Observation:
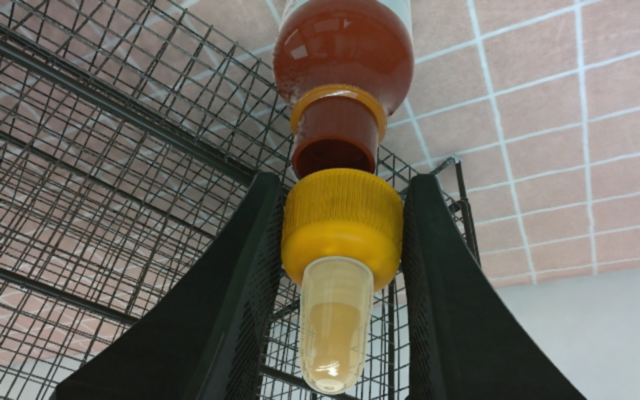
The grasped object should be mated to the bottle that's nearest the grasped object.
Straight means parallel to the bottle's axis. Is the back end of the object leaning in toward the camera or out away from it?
toward
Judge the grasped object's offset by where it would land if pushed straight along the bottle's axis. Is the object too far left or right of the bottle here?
right
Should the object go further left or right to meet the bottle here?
left
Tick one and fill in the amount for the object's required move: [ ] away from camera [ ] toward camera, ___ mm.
Toward camera, 4.6 mm
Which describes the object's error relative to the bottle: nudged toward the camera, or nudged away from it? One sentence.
It's nudged away from the camera.
